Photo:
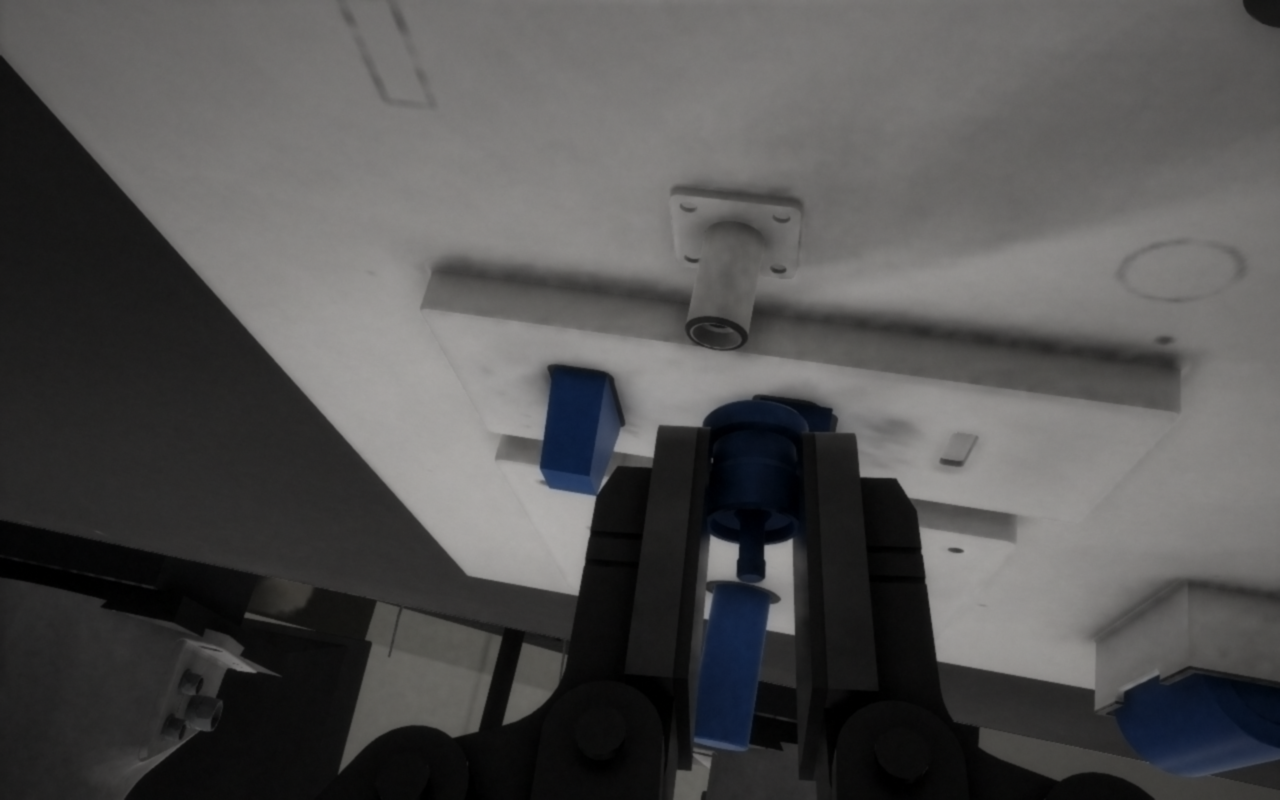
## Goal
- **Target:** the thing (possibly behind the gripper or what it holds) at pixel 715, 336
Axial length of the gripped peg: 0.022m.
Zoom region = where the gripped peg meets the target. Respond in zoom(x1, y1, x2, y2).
zoom(610, 270, 980, 640)
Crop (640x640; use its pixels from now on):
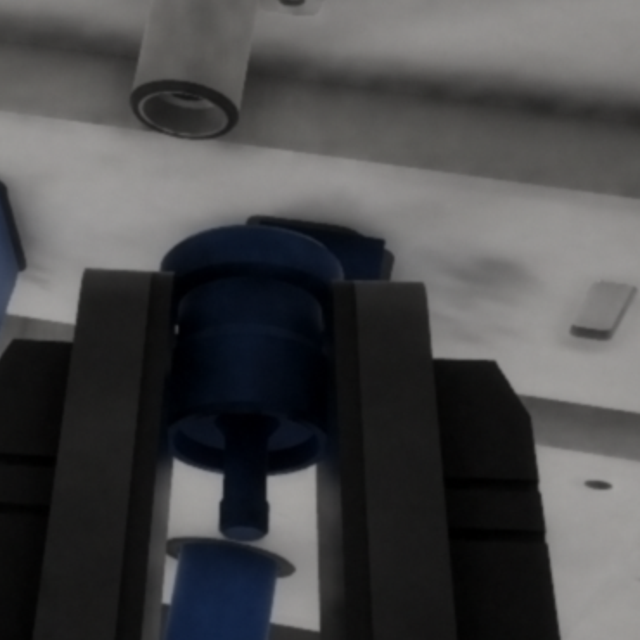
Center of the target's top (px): (182, 114)
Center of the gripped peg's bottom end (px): (250, 268)
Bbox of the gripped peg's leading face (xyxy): [160, 221, 343, 311]
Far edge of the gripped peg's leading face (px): (242, 311)
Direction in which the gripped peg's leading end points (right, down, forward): [0.08, -0.86, 0.51]
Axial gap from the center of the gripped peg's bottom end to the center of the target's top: 7 mm
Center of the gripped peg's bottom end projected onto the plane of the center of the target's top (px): (265, 184)
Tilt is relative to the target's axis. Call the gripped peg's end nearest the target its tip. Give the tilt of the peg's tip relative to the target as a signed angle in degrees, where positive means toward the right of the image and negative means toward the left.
-6.9°
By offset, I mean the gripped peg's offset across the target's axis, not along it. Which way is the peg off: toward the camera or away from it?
Away from the camera, 9 mm.
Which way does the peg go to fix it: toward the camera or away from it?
Toward the camera, 9 mm.
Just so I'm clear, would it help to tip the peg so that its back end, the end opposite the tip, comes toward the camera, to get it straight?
No
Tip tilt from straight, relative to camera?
6.5° away from the camera.
